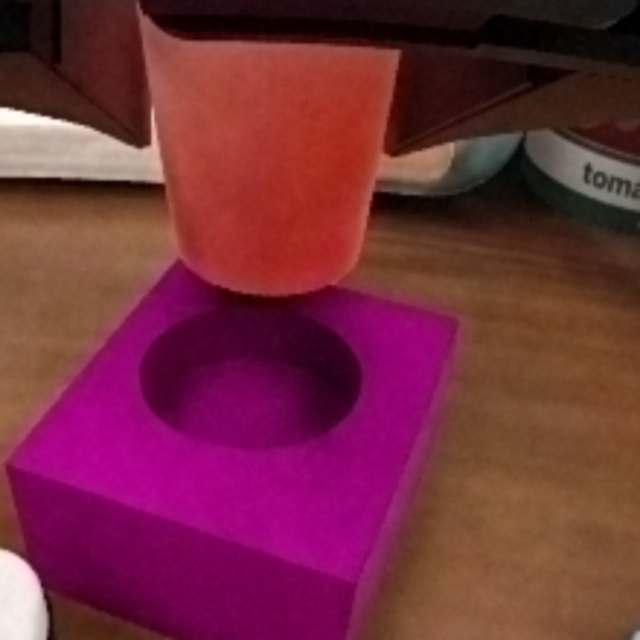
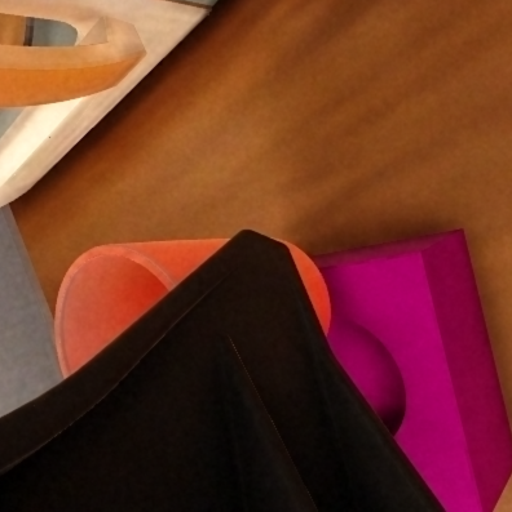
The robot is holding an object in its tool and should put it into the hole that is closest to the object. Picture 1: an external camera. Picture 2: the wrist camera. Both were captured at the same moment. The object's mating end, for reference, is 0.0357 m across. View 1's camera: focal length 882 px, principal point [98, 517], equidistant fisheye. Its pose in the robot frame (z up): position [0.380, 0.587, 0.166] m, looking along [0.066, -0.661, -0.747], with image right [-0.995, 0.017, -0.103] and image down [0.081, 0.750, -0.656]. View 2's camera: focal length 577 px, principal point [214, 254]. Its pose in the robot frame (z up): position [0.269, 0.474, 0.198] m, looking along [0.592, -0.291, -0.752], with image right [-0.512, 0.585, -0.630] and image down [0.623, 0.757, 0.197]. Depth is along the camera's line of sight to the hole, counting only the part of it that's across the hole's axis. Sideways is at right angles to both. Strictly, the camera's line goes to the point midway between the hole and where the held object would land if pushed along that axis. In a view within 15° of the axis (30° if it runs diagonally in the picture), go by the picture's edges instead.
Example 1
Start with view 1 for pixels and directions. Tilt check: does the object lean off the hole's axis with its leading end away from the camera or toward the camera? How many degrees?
Toward, 2 degrees

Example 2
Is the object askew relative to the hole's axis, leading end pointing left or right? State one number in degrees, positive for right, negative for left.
-1

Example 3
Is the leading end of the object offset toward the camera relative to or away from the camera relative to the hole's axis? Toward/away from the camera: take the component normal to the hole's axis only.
Away
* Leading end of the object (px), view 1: [267, 253]
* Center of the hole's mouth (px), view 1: [250, 370]
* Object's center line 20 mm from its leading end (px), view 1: [269, 153]
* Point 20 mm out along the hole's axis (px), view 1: [251, 269]
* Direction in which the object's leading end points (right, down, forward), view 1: [0.09, 0.69, 0.72]
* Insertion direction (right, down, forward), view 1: [0.10, 0.66, 0.75]
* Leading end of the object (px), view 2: [277, 300]
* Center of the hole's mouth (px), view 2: [335, 384]
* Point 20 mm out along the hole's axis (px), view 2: [295, 415]
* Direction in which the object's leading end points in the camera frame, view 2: [0.64, -0.16, 0.75]
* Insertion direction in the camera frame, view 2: [0.63, -0.20, 0.75]
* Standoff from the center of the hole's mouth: 7.0 mm
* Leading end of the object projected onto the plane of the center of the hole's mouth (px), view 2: [291, 294]
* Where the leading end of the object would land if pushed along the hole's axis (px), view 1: [267, 284]
